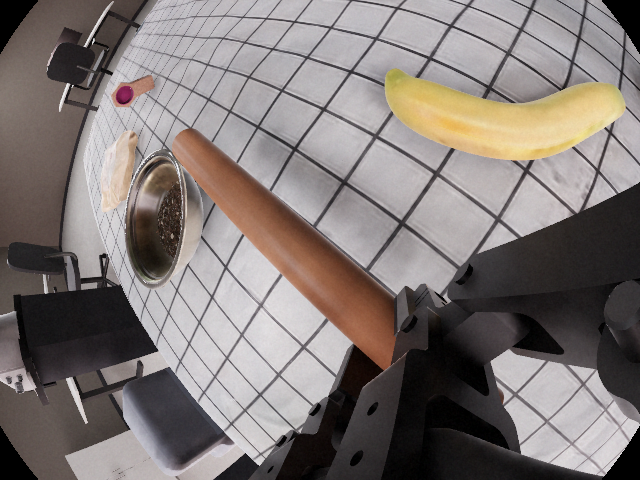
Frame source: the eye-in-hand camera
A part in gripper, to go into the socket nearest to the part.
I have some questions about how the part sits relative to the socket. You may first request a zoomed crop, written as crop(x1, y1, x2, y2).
crop(80, 40, 270, 230)
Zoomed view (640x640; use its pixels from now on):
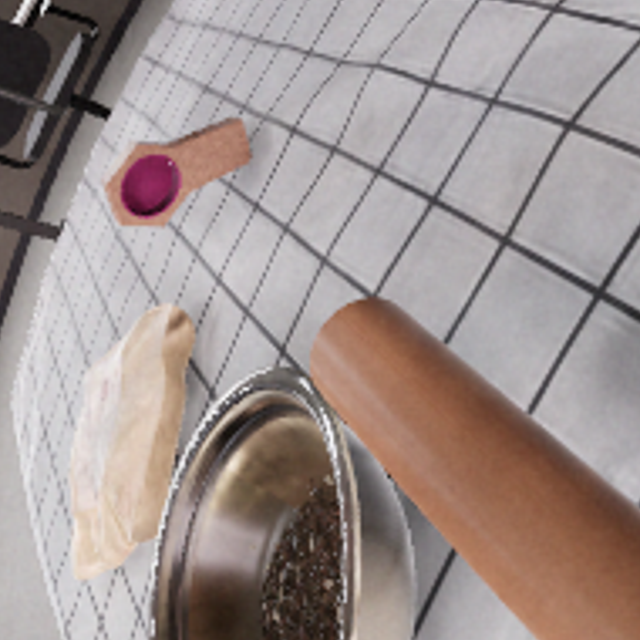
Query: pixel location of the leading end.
(361, 350)
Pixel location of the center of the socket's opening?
(150, 186)
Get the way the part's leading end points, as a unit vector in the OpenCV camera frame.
[-0.71, -0.61, 0.36]
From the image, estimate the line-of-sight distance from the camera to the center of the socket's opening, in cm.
44.9 cm
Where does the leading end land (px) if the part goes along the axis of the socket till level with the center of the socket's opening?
(138, 180)
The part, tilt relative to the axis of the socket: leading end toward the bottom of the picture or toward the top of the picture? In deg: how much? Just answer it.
up, 1°
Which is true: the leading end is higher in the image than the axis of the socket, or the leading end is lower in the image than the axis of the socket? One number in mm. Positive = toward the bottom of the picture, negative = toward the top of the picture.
-6
